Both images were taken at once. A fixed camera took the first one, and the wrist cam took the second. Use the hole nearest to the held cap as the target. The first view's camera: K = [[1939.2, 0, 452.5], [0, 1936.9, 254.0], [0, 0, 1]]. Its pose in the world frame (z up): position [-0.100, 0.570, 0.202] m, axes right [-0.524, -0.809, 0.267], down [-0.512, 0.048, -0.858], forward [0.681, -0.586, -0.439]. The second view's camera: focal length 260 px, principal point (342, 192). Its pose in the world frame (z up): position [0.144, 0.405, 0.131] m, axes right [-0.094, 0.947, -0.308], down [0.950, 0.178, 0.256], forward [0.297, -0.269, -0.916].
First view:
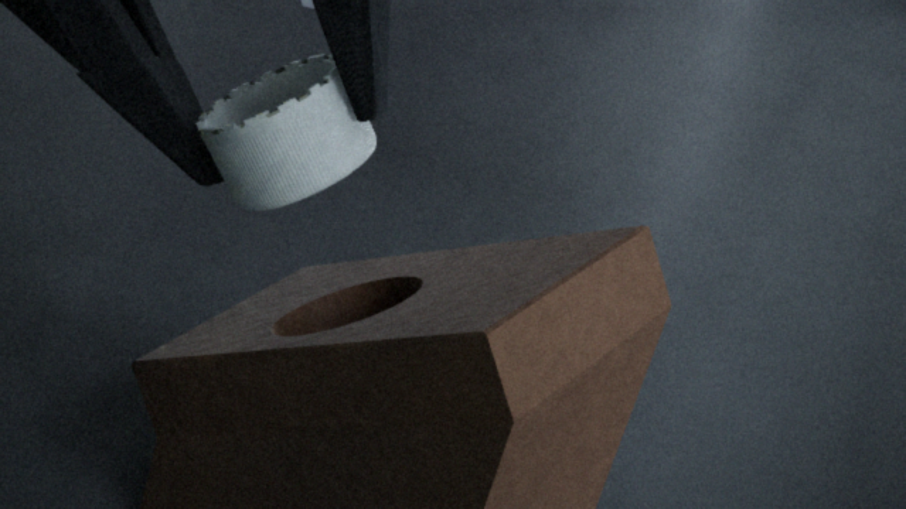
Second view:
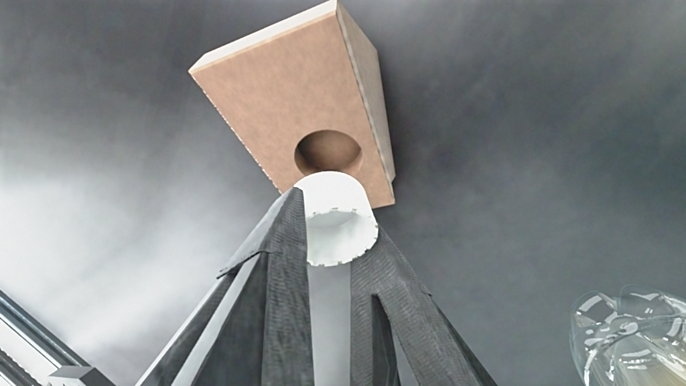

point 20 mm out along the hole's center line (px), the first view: (315, 210)
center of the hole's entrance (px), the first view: (346, 305)
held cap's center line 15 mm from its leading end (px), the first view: (275, 106)
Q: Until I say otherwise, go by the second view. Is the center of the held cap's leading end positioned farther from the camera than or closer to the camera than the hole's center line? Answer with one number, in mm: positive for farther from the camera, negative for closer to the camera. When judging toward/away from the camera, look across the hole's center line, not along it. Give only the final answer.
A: -2
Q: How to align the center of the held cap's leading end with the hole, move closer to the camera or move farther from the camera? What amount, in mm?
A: farther, 2 mm
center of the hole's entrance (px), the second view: (328, 159)
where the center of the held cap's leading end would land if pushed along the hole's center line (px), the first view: (351, 306)
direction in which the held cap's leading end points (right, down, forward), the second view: [-0.17, -0.68, 0.71]
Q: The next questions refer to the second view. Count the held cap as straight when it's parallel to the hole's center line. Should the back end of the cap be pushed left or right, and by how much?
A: Left, 10°
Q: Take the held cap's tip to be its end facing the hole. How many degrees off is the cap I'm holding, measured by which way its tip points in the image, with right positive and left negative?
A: -10°
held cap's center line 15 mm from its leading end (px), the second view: (331, 232)
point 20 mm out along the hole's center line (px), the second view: (326, 191)
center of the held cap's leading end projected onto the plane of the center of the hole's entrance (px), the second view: (328, 155)
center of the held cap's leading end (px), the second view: (325, 201)
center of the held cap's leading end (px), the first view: (308, 175)
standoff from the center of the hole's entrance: 27 mm
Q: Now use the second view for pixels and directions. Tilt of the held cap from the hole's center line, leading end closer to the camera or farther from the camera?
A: farther
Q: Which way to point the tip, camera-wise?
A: Toward the camera.
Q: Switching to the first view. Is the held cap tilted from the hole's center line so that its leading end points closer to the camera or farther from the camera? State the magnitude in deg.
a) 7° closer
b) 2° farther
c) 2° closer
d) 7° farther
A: d
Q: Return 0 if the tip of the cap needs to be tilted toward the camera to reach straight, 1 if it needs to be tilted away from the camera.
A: 0
